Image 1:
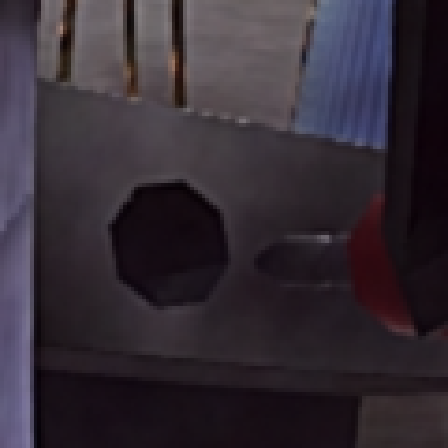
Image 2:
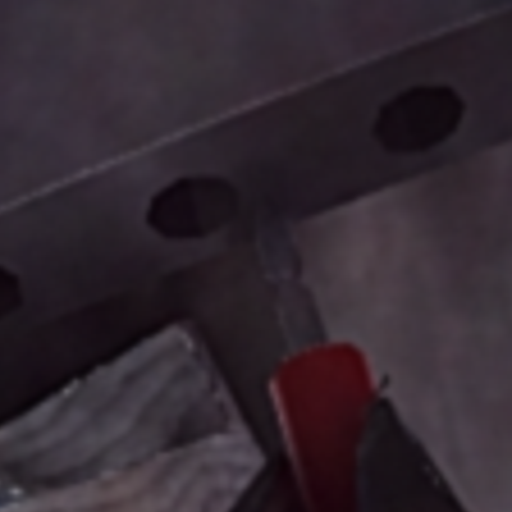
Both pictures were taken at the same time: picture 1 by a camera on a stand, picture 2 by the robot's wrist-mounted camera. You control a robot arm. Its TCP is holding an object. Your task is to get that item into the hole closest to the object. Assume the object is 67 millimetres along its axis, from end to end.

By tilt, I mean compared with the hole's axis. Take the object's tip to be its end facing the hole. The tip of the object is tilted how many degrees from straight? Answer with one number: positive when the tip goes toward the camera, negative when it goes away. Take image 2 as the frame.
+6°
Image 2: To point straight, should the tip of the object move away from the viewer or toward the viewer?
away
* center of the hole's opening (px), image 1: (171, 244)
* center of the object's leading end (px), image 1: (263, 262)
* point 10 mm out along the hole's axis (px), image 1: (206, 235)
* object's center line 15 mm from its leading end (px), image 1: (323, 261)
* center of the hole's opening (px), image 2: (193, 208)
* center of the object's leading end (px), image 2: (263, 197)
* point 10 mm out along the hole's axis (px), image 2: (206, 254)
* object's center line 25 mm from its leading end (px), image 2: (304, 327)
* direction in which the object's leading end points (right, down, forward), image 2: [-0.26, -0.85, 0.47]
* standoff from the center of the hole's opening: 0.0026 m
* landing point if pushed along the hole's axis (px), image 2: (259, 186)
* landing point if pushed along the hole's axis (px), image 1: (253, 264)
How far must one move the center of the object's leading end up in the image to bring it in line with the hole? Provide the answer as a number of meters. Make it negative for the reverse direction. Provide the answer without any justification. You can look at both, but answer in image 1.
+0.0046
